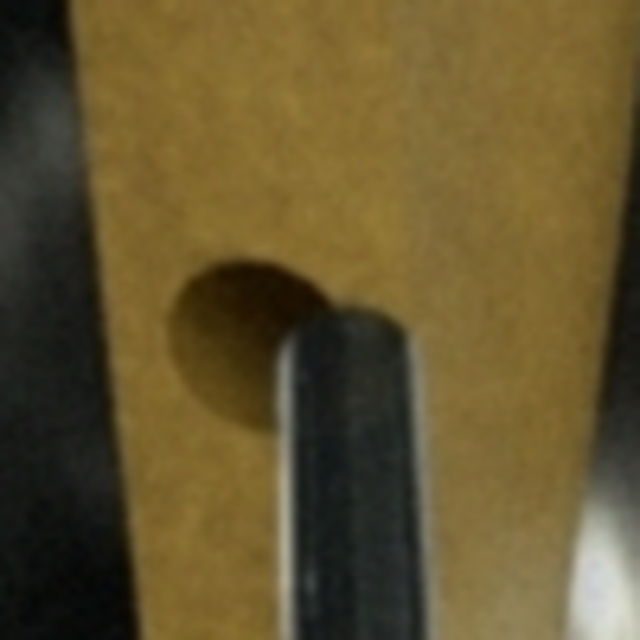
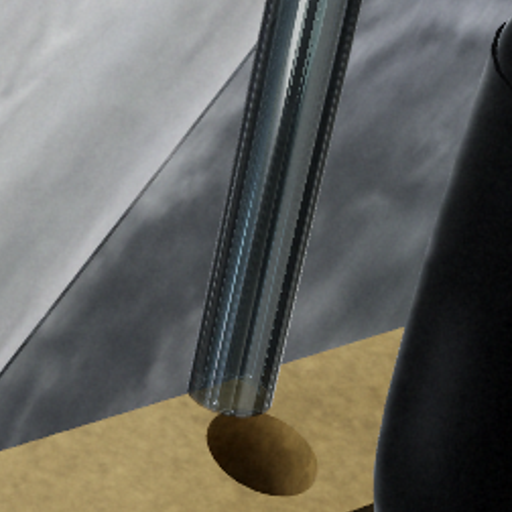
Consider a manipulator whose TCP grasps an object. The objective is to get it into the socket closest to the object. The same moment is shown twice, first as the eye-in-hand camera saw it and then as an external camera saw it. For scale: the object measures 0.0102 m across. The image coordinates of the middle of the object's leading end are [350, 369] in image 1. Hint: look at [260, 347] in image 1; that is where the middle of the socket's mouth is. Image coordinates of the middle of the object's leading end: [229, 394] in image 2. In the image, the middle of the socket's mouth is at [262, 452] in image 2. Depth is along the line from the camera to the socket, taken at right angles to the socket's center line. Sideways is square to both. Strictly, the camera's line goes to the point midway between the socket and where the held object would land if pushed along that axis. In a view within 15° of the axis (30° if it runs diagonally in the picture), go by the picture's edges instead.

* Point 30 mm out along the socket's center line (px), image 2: [363, 261]
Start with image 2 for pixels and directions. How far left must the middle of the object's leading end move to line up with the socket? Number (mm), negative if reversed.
-6.5
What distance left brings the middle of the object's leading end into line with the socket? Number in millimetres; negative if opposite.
-6.5
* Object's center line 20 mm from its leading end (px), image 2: [261, 243]
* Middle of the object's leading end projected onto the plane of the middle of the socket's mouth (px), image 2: [221, 410]
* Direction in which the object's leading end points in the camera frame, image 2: [-0.18, 0.88, 0.45]
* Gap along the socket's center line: 2.6 mm
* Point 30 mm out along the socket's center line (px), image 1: [152, 578]
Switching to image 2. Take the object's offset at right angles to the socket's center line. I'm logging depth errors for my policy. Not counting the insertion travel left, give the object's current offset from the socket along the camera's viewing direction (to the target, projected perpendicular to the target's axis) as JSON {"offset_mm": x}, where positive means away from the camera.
{"offset_mm": 3.4}
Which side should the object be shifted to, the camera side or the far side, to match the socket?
The camera side, 3.4 mm.
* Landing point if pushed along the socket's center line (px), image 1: [358, 350]
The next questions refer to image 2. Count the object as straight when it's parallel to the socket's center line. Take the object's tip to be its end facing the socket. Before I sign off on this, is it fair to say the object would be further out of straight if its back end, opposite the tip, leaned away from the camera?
Yes
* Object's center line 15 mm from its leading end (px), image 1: [354, 481]
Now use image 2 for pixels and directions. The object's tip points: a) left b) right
b
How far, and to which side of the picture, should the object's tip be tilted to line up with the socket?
12.9° to the left
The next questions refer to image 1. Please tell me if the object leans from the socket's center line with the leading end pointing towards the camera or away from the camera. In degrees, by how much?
Away, 7.2 deg
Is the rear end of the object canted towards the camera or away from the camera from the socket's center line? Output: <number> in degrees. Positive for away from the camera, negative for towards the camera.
-7.2
